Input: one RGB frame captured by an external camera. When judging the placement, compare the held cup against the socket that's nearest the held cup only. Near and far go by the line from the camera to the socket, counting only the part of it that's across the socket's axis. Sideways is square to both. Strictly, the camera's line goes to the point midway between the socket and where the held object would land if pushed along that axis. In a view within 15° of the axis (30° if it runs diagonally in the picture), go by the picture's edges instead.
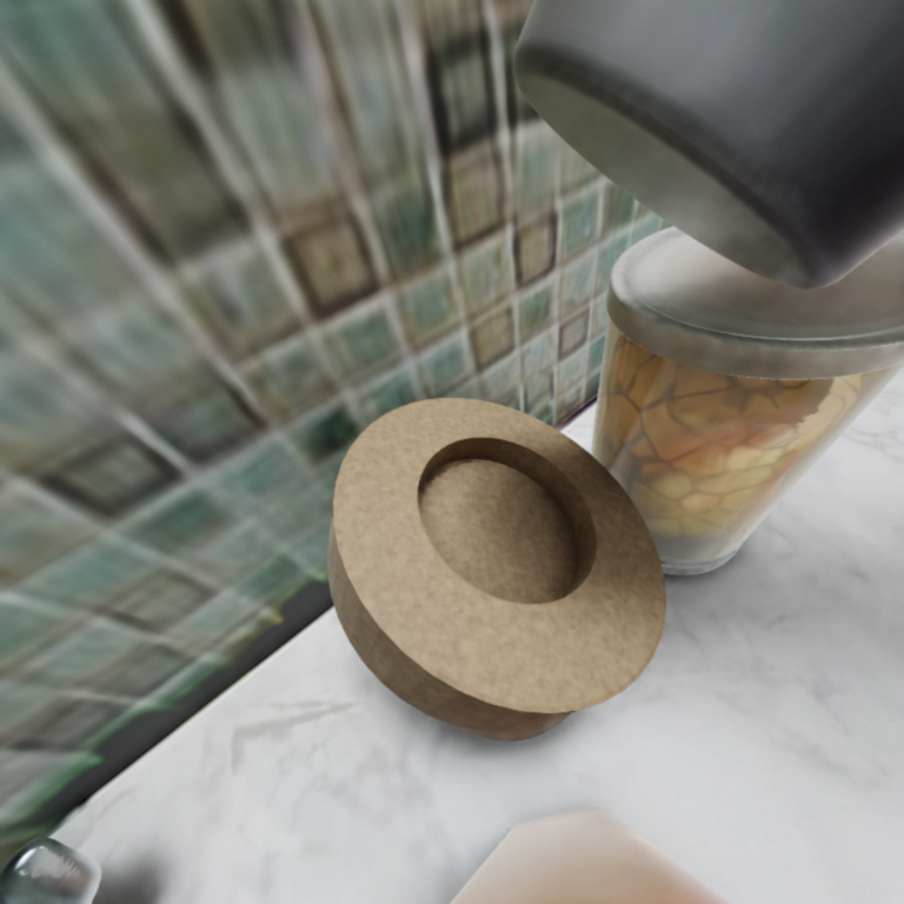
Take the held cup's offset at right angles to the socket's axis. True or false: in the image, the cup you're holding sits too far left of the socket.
True
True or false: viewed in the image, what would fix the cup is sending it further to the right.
True
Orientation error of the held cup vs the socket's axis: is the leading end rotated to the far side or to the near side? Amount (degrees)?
Near side, 8 degrees
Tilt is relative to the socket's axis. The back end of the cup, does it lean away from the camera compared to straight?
Yes
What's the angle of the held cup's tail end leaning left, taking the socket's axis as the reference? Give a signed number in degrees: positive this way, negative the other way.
-8
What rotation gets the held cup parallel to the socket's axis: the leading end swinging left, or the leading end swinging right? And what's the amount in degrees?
Right, 8 degrees
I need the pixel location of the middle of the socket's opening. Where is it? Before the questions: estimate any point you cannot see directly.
(510, 505)
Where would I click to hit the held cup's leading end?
(655, 190)
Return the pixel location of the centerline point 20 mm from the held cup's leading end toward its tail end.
(755, 56)
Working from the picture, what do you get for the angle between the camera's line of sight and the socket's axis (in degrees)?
44 degrees
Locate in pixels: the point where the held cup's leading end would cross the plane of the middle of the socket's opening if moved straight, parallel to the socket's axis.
(478, 495)
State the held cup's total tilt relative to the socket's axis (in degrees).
11 degrees
